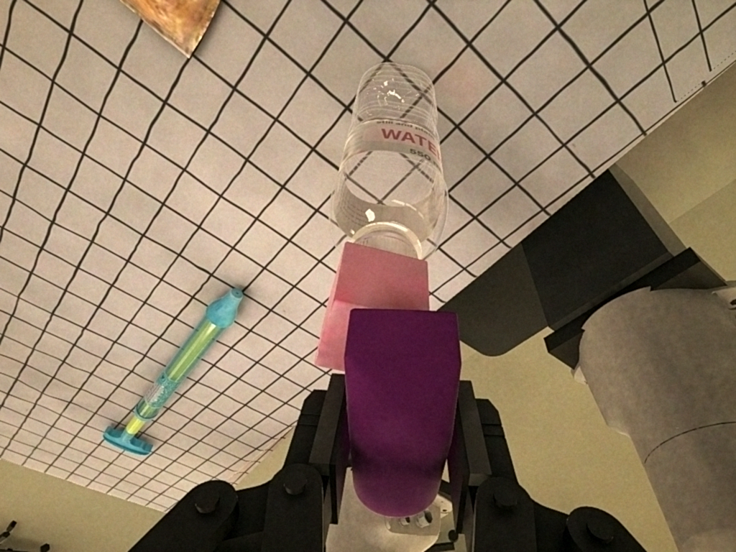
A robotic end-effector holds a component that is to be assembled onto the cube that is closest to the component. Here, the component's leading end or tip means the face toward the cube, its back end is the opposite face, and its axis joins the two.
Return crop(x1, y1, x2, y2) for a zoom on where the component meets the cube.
crop(240, 230, 540, 530)
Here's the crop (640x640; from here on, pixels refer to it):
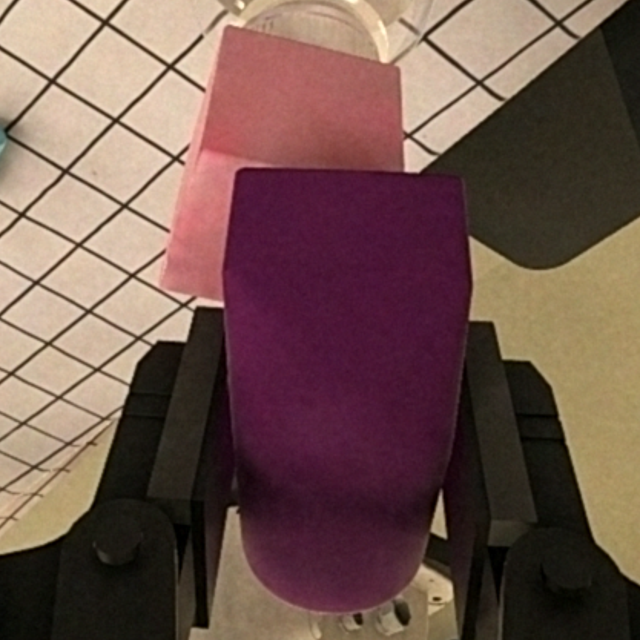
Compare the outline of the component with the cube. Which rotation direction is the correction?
Clockwise
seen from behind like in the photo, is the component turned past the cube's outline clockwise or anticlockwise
anticlockwise
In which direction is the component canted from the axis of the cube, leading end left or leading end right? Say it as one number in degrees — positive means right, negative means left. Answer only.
0.6
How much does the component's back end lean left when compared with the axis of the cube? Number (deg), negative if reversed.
0.6
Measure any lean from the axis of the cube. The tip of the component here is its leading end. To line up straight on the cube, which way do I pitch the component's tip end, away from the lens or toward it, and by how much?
Away from the lens, 4.1°
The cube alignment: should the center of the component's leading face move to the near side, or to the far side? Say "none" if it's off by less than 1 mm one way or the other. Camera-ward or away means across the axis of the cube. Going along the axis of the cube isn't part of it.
none
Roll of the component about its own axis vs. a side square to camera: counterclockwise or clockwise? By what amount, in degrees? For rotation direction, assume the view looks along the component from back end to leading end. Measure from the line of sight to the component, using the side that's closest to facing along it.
Clockwise, 0.9°
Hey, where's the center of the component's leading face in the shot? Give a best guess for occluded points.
[340, 299]
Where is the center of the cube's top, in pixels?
[275, 248]
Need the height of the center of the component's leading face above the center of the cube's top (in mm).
9.6 mm
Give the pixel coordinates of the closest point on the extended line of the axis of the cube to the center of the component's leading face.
[271, 294]
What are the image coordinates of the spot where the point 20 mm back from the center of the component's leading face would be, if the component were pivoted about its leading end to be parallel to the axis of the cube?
[339, 413]
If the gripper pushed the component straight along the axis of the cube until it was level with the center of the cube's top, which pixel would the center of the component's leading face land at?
[341, 252]
